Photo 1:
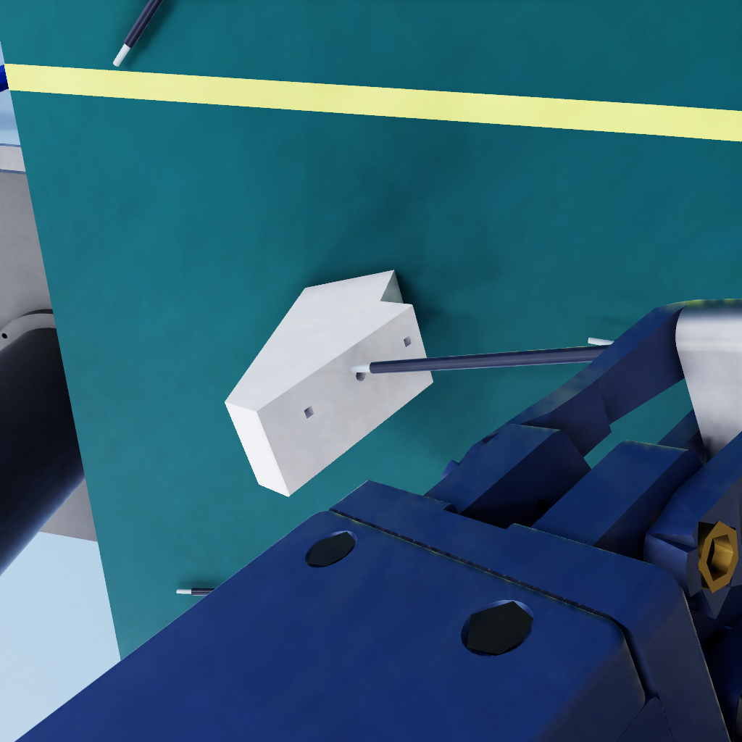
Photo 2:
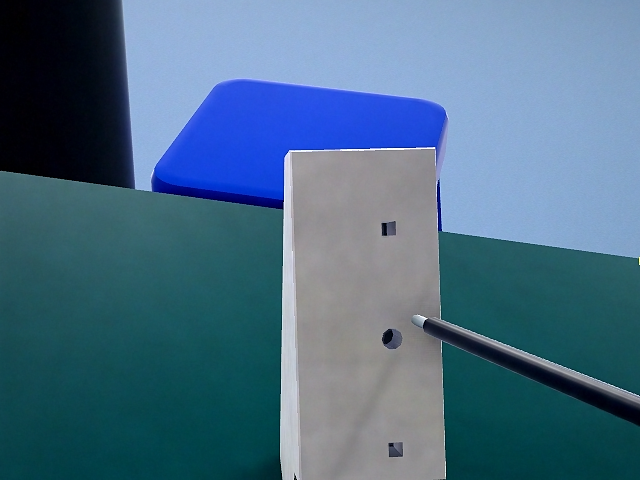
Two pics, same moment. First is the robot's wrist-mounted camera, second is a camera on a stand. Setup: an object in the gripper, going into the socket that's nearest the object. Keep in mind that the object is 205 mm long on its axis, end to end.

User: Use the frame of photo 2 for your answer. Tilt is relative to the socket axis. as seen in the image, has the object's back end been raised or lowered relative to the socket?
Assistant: it's been lowered.

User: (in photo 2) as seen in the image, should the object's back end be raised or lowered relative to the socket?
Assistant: it should be raised.

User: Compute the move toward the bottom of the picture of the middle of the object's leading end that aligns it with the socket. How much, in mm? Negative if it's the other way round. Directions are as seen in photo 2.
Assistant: +5

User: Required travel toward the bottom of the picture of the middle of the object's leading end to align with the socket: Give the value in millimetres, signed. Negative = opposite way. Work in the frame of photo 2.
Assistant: +5

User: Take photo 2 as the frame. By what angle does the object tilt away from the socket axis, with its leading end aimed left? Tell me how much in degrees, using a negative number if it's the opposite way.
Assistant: +9

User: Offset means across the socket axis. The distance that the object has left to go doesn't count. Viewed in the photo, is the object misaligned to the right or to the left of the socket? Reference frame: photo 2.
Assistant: Right
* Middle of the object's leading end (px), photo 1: (353, 369)
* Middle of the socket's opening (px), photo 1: (360, 374)
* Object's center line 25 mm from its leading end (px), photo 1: (406, 365)
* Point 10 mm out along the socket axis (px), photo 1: (380, 379)
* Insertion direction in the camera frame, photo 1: [-0.69, -0.14, 0.71]
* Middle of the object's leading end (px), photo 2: (416, 319)
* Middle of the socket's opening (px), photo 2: (392, 338)
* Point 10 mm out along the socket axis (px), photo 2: (399, 342)
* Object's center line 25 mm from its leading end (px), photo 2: (457, 336)
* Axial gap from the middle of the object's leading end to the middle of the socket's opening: 3 mm
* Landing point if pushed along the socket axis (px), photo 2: (413, 319)
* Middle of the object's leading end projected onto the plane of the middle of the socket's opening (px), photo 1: (348, 368)
